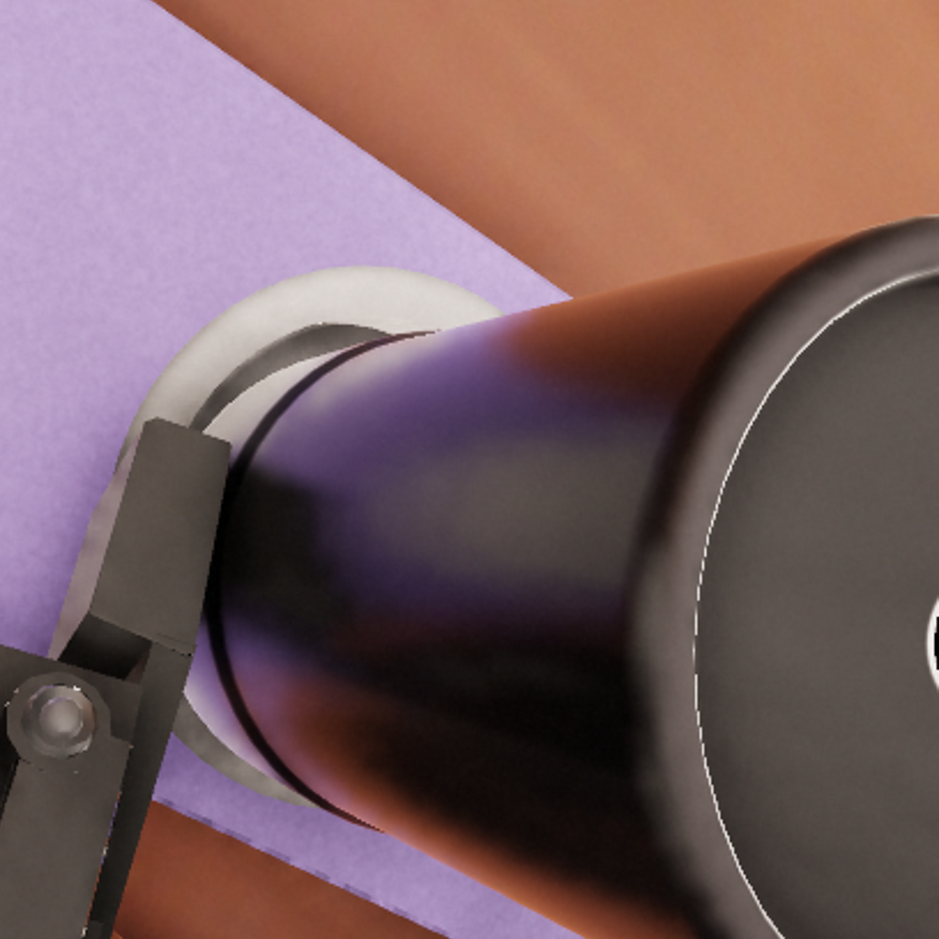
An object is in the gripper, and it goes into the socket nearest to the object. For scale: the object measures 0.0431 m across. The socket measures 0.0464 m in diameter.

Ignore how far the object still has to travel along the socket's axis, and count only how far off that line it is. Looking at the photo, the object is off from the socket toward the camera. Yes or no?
Yes

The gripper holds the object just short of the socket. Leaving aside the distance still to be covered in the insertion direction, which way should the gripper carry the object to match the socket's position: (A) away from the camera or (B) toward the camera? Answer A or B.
A

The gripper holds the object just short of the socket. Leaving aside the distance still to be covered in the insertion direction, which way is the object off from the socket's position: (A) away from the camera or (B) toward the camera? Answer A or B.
B

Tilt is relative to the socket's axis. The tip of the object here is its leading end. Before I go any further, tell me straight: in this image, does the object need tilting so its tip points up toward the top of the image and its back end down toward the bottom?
Yes

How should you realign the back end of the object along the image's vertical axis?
Tilt it down

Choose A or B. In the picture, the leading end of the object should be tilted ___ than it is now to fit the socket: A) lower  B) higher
B

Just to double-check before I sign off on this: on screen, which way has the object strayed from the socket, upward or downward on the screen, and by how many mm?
Downward, 3 mm

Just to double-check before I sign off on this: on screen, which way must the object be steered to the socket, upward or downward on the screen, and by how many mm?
Upward, 3 mm
